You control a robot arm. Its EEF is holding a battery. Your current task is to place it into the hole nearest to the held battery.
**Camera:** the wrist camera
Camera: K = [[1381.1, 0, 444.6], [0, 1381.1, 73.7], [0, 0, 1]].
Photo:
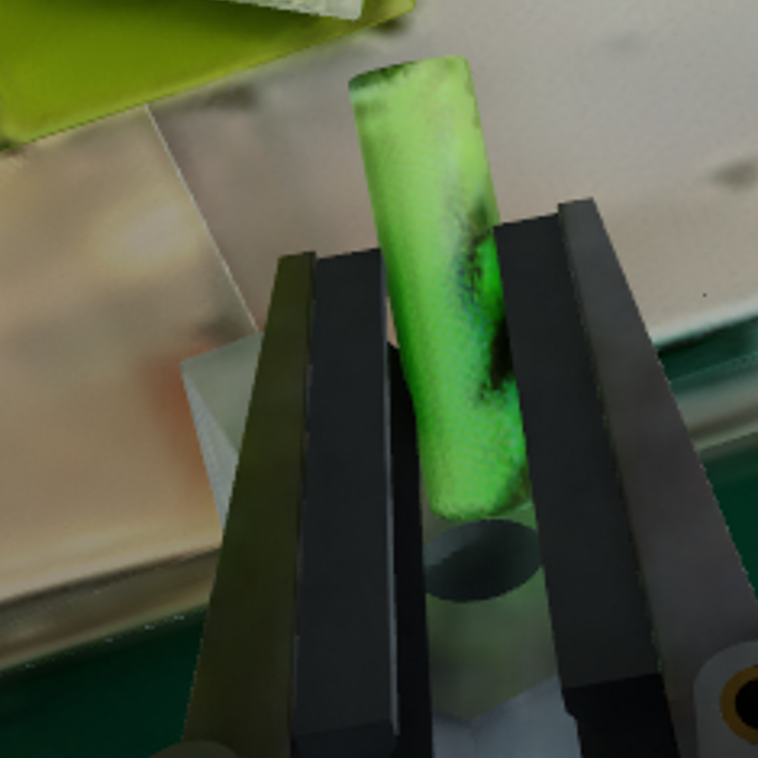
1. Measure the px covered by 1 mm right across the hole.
8.8
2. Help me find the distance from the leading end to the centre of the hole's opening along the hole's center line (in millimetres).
4.0 mm
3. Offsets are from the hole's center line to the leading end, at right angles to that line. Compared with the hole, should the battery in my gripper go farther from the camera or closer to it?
It should go closer to the camera.
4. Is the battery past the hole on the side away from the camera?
Yes
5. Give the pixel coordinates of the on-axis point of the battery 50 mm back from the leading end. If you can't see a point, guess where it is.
[410, 83]
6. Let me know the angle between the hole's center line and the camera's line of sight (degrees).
56°
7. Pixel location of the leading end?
[492, 503]
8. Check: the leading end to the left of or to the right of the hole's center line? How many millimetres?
right, 2.8 mm
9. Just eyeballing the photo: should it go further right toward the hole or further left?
It should go further left.
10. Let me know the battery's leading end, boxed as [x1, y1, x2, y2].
[430, 485, 554, 523]
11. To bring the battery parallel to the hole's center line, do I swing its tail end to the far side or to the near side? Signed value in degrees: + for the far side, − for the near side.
-19
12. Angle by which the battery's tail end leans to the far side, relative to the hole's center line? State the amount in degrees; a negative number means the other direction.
19
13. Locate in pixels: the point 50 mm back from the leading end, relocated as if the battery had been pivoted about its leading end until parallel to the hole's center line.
[409, 97]
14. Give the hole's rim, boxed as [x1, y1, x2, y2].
[413, 519, 544, 601]
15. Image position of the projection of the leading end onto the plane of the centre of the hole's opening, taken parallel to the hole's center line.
[498, 533]
